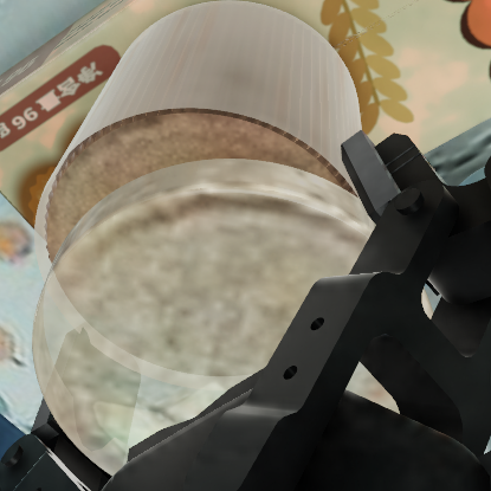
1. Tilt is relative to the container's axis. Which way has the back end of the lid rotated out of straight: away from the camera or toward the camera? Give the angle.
Toward the camera, 6°
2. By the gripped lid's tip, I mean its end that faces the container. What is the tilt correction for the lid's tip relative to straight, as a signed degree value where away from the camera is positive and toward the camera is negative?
-6°
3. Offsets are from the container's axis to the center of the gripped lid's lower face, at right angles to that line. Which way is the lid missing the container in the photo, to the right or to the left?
It's missing it to the right.
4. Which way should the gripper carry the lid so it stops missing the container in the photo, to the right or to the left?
It should carry it to the left.
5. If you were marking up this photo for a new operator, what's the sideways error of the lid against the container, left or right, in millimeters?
Right, 9 mm
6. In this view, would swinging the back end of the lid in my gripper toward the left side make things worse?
No
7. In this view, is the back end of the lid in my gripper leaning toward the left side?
No
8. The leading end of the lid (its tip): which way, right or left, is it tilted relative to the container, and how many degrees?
Left, 4°
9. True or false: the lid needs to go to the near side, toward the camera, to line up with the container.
True
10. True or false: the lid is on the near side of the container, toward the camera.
False
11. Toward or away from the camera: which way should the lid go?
Toward the camera
